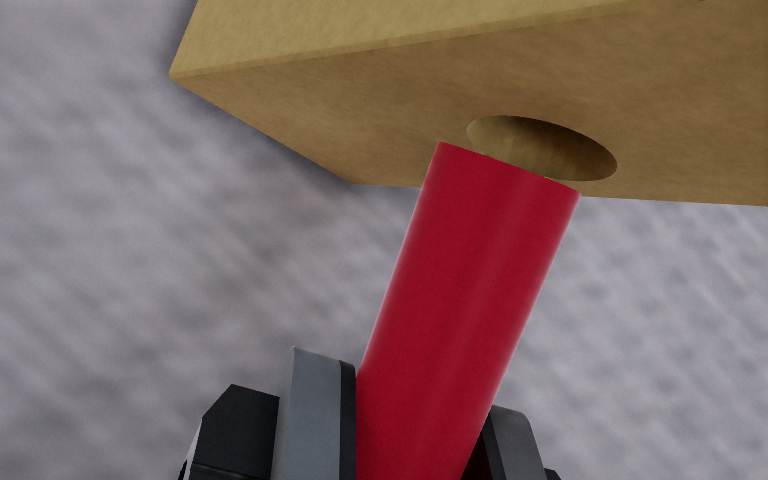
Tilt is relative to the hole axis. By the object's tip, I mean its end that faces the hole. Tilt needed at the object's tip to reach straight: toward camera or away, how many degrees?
Away, 15.9°

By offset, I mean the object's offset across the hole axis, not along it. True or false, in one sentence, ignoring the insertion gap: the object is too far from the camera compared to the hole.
False, it is not too far from the camera.

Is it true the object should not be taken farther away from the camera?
No

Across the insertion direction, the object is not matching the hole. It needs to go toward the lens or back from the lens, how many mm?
Back from the lens, 7.0 mm.

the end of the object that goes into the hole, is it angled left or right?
right

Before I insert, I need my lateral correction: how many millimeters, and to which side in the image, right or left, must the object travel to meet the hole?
2.5 mm, right

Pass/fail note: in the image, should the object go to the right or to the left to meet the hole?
To the right

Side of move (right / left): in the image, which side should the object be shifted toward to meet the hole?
Right
